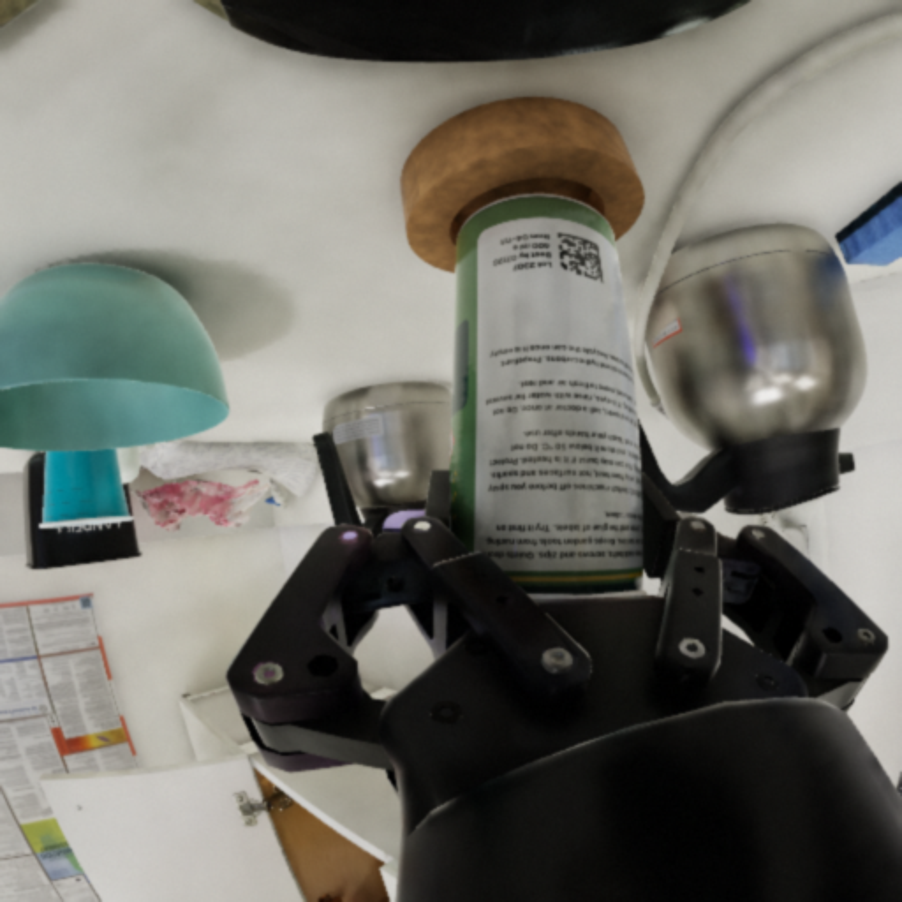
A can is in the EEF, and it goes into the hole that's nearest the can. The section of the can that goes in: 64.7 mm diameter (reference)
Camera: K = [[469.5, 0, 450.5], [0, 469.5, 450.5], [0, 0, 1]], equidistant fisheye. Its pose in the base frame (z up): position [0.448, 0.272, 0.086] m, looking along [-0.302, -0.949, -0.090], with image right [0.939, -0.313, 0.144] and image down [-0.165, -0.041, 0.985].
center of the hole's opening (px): (528, 224)
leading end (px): (535, 243)
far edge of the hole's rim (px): (536, 258)
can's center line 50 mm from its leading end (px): (542, 352)
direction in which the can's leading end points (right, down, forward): [0.03, -0.98, 0.21]
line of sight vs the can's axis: 52.5°
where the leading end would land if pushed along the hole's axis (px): (530, 224)

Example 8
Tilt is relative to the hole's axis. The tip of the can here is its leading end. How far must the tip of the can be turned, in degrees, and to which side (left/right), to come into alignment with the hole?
7.5 degrees, left

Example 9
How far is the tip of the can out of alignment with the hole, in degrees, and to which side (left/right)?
7.5 degrees, right

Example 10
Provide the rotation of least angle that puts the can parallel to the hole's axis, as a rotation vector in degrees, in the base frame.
[10, 7, 0]

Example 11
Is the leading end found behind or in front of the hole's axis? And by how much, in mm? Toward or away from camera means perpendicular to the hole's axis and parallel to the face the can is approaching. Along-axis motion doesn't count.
0 mm

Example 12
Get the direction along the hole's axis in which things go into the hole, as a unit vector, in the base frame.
[0.00, 0.00, -1.00]

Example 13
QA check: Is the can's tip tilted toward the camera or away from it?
The tip is tilted 9.6° away from the camera.

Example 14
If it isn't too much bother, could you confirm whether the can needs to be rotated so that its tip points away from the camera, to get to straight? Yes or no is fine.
No

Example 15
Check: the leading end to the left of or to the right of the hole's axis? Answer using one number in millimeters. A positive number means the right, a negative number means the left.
+1
